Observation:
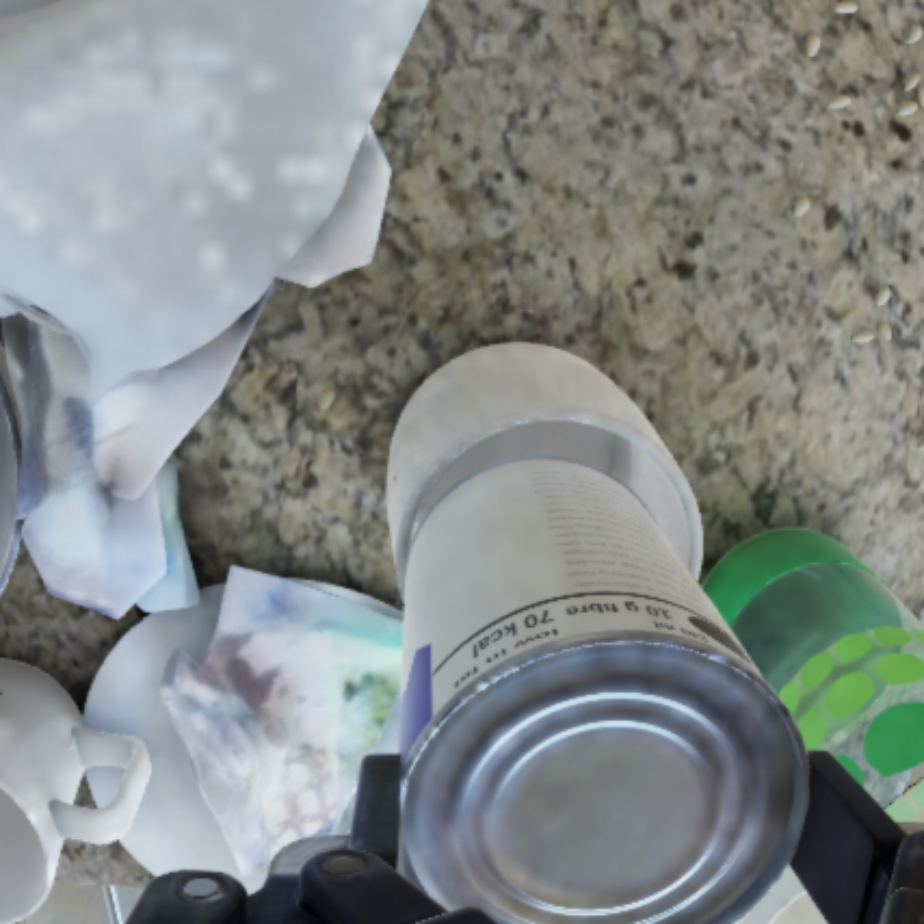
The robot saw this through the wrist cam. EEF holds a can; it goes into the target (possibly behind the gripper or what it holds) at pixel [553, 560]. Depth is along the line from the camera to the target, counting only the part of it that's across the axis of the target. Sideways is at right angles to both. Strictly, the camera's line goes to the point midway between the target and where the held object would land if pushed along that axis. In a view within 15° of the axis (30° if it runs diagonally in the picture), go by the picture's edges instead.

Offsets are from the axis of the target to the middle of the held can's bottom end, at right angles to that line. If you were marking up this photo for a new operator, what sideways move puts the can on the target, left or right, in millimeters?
Right, 6.4 mm

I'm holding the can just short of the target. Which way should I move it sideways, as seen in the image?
Right.

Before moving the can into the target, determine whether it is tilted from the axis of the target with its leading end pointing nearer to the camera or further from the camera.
Further

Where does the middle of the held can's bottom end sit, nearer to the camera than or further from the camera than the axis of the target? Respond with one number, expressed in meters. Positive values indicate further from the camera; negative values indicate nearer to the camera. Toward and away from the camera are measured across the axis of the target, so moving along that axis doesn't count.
0.0035

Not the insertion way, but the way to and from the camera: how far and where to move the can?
3.5 mm closer to the camera

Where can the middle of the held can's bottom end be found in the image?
(537, 584)

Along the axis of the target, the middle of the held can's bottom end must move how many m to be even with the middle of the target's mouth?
0.0039 m

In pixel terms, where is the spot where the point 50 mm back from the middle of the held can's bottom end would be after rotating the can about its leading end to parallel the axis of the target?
(564, 672)

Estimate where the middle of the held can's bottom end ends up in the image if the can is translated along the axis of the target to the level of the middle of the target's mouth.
(535, 578)

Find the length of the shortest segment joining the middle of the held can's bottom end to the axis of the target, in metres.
0.0073 m
